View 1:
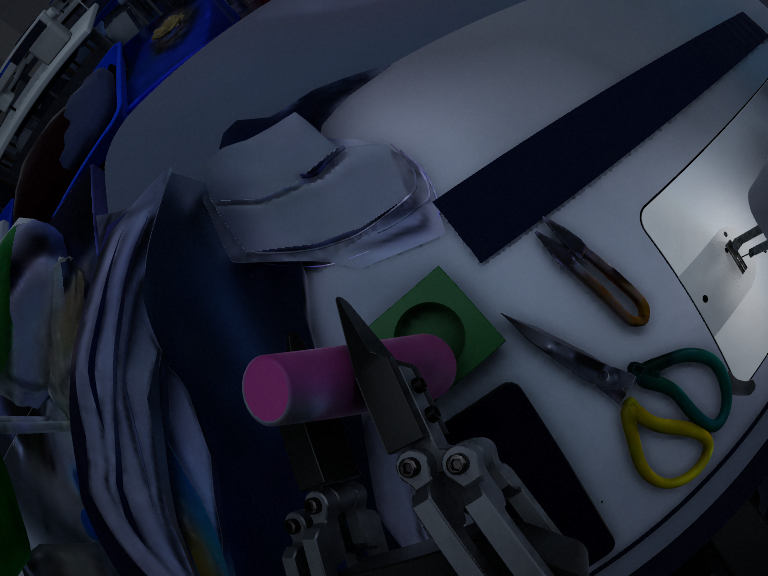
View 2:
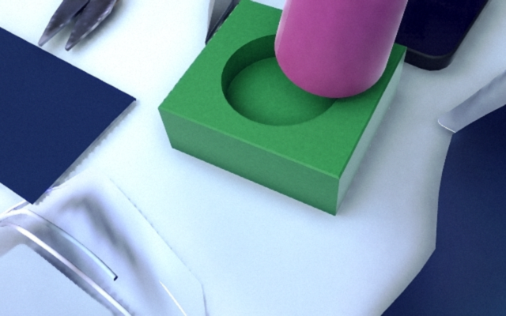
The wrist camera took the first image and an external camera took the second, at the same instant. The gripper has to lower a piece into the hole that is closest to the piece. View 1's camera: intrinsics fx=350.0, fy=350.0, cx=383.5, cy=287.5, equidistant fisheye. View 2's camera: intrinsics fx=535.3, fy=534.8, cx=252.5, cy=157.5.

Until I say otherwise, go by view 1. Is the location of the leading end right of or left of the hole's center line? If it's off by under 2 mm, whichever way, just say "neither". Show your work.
Leading end at [423, 367], hole at [429, 337]
Gap along the axis ≈ 8.5 mm
Pushed straight in, it lands at [425, 367]
Its miss has a component of 4.5 px left
Scale that way ≈ 1.64 px/mm
Offset = 4.5 / 1.64 = 2.7 mm
=> left

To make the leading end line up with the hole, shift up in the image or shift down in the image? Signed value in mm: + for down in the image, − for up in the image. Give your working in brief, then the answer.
Leading end at [423, 367], hole at [429, 337]
Gap along the axis ≈ 8.5 mm
Pushed straight in, it lands at [425, 367]
Its miss has a component of 29.5 px down in the image
Scale that way ≈ 1.65 px/mm
Offset = 29.5 / 1.65 = 17.9 mm
=> -17.9

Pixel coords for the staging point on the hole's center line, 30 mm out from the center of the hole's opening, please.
[423, 334]

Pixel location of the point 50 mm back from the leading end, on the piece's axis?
[387, 374]

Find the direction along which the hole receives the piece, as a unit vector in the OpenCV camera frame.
[0.23, 0.20, 0.95]

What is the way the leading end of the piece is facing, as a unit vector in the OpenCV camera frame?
[0.42, 0.15, 0.89]

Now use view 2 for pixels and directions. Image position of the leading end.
[331, 48]

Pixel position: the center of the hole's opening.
[281, 76]

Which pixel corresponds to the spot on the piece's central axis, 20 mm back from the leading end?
[342, 10]

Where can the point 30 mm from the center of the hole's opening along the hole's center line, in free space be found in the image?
[278, 11]

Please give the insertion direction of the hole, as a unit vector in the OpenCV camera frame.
[0.08, 0.55, 0.83]

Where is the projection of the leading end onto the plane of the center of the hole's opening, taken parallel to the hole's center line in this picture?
[330, 65]
